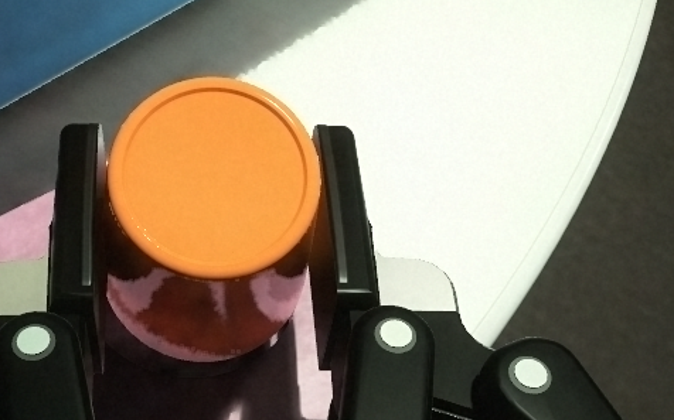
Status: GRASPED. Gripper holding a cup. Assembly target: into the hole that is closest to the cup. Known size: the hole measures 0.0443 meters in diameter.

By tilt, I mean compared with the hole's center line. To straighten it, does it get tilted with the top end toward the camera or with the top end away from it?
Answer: Top away

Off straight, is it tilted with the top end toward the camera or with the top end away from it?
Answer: Top toward

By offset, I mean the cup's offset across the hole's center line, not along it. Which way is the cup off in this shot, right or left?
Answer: It's off to the right.

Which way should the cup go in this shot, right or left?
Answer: It should go left.

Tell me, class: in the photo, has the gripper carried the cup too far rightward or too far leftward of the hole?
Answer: It has carried it too far rightward.
